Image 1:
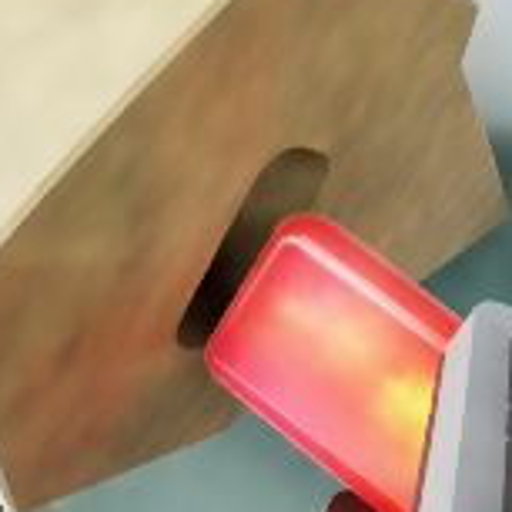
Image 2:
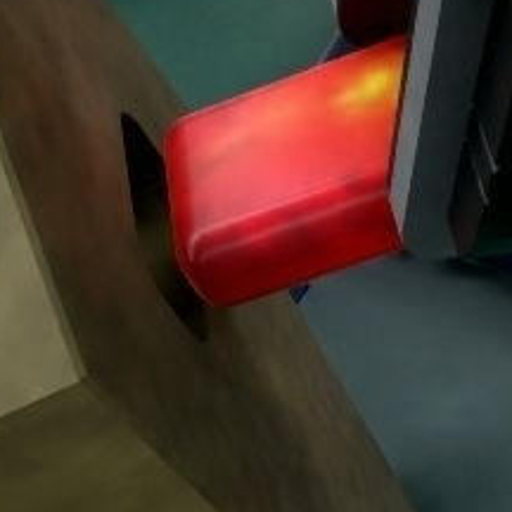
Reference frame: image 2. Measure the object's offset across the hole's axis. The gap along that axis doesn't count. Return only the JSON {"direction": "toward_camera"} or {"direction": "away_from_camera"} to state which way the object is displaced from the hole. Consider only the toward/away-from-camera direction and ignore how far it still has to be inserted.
{"direction": "toward_camera"}

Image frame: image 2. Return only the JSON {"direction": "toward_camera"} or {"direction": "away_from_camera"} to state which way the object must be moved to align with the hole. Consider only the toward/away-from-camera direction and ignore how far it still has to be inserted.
{"direction": "away_from_camera"}

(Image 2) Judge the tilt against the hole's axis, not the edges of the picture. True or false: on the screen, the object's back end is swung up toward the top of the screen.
False

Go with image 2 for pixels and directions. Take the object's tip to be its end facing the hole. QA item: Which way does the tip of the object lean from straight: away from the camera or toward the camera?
The tip leans 4° toward the camera.

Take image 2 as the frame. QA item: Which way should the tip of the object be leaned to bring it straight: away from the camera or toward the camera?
The tip should be leaned 4° away from the camera.
